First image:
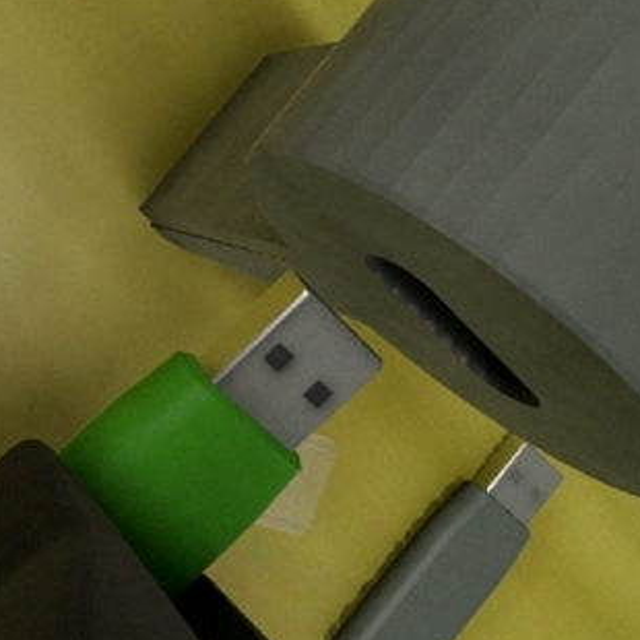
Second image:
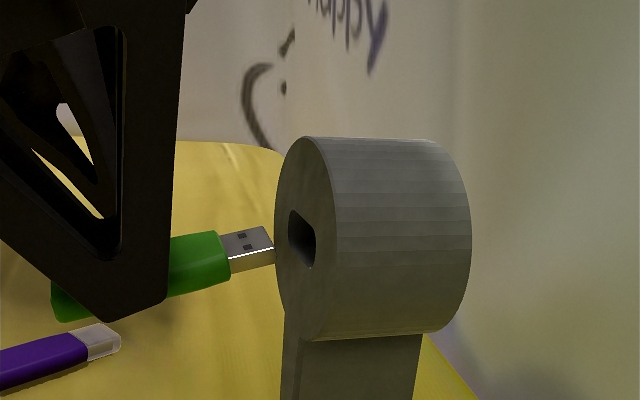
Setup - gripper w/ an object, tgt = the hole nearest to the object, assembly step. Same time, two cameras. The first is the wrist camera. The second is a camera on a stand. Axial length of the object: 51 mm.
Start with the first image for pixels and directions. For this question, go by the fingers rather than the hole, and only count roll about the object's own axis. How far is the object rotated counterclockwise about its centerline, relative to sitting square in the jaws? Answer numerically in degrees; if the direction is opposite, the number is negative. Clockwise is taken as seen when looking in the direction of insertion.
-9.1
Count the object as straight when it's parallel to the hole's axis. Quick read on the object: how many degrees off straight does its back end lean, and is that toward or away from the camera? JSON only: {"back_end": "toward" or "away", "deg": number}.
{"back_end": "away", "deg": 10.8}
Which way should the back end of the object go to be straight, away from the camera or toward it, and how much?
Toward the camera, 10.8 degrees.
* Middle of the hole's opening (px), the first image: (452,332)
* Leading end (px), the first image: (339,316)
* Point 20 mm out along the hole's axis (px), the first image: (307,510)
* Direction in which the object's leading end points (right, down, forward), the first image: [0.71, -0.68, -0.17]
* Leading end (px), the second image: (270,243)
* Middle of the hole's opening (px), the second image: (301,237)
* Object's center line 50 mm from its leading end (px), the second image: (55,294)
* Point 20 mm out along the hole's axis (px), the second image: (215,239)
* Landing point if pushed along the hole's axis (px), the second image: (290,243)
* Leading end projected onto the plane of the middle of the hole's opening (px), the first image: (376,272)
